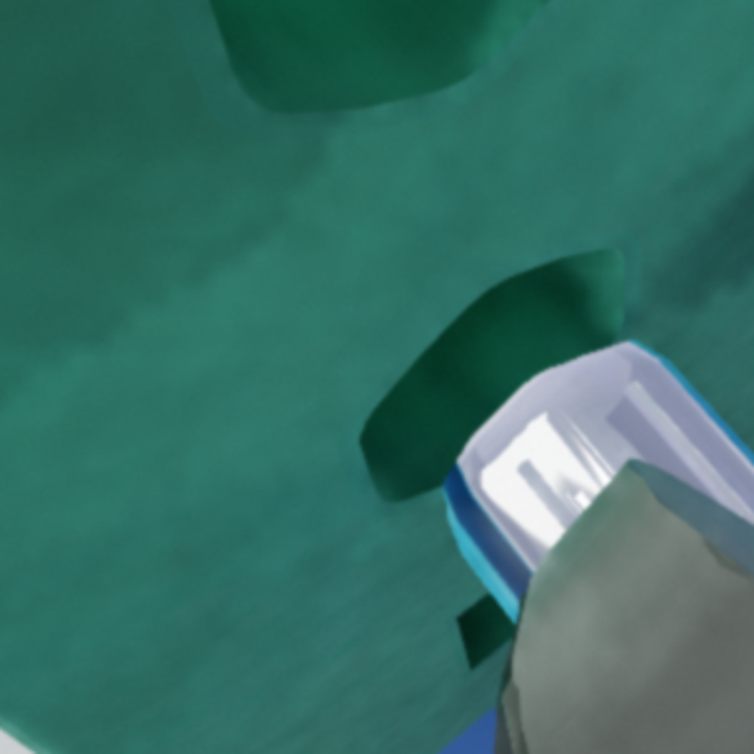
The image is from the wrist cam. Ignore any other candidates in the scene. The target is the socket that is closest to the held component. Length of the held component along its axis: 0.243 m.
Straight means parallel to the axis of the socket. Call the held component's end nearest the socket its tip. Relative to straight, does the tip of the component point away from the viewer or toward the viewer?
toward
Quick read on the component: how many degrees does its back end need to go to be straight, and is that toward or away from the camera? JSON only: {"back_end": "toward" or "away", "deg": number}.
{"back_end": "toward", "deg": 3}
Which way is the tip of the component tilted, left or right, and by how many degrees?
Right, 2 degrees
